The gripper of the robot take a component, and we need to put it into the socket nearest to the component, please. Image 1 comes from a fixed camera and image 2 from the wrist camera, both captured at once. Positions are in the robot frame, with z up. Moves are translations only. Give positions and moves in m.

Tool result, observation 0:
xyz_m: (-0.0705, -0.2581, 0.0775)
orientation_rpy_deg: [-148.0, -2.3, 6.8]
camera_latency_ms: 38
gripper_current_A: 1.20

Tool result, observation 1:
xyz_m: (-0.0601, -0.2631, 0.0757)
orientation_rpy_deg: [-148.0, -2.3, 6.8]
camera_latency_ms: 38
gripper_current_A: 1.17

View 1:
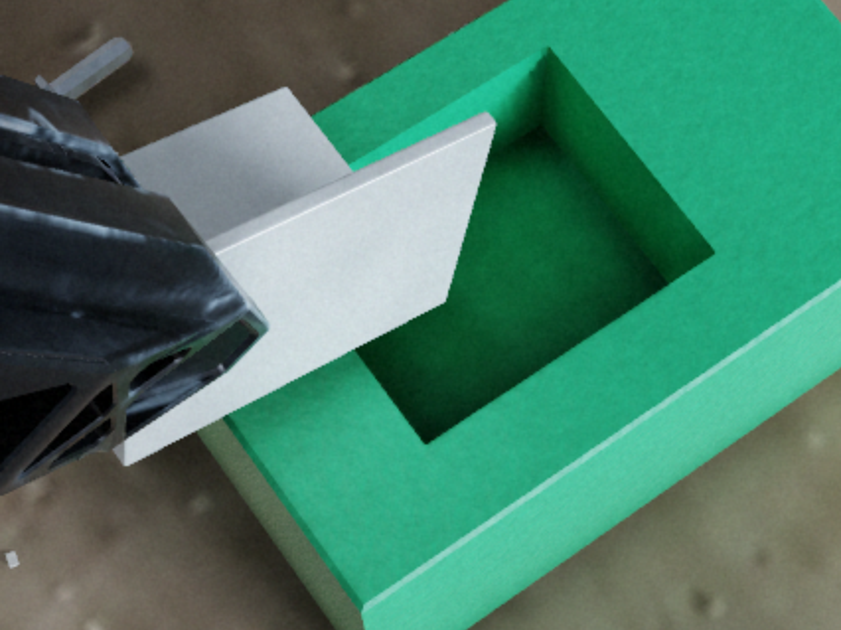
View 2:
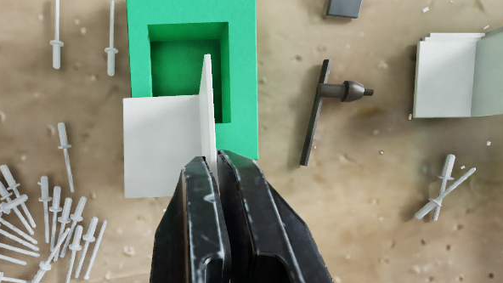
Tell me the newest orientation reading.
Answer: [-148.0, -2.3, 6.8]
